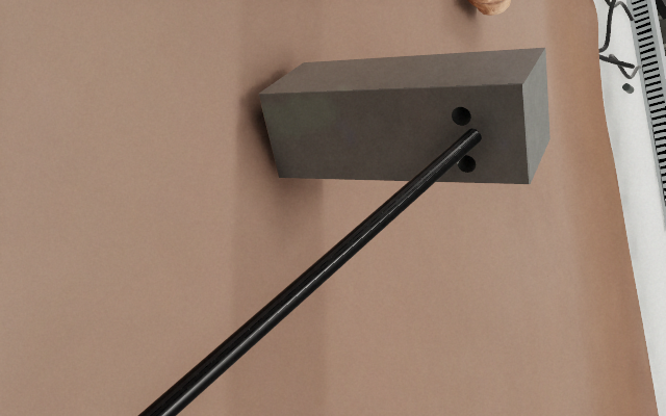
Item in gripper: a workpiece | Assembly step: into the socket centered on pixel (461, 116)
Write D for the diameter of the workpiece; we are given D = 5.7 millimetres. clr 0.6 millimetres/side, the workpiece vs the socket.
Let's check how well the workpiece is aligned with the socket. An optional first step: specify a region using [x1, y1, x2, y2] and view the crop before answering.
[410, 60, 520, 170]
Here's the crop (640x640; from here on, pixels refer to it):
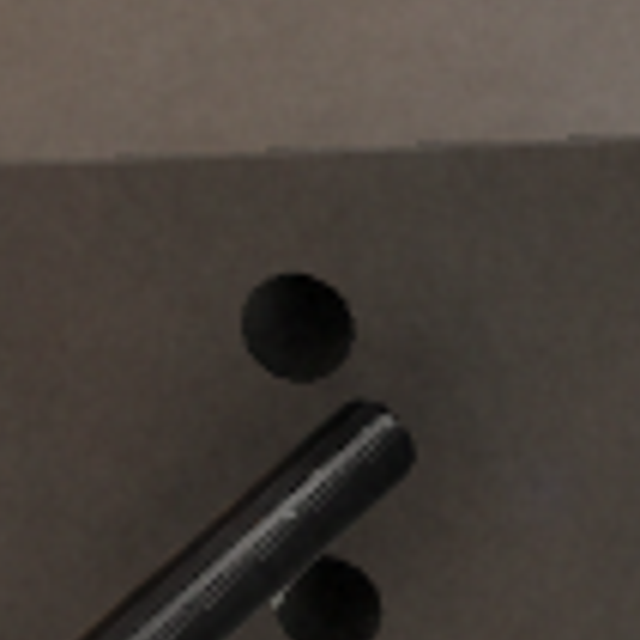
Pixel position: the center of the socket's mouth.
(297, 328)
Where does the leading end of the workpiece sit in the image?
(371, 443)
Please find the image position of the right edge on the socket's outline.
(354, 338)
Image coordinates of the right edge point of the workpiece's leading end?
(415, 458)
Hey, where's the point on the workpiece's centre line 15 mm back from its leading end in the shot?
(238, 561)
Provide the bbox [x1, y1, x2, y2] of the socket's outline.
[240, 272, 354, 382]
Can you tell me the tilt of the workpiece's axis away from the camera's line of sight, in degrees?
42°
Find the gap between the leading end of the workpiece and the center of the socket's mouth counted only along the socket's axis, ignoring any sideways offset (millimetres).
4.9 mm
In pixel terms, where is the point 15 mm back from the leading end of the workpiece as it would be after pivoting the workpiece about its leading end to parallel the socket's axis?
(302, 548)
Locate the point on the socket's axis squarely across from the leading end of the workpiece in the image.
(274, 358)
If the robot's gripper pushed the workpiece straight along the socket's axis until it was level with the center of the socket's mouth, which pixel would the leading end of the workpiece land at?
(393, 410)
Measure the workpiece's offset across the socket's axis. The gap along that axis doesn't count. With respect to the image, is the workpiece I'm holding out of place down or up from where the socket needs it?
down
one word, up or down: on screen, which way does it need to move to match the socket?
up
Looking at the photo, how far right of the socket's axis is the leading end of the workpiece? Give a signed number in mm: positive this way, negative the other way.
6.4
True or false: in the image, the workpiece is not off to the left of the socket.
True
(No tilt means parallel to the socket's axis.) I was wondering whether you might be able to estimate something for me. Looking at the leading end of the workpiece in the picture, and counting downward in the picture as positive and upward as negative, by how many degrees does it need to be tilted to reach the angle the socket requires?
+7°
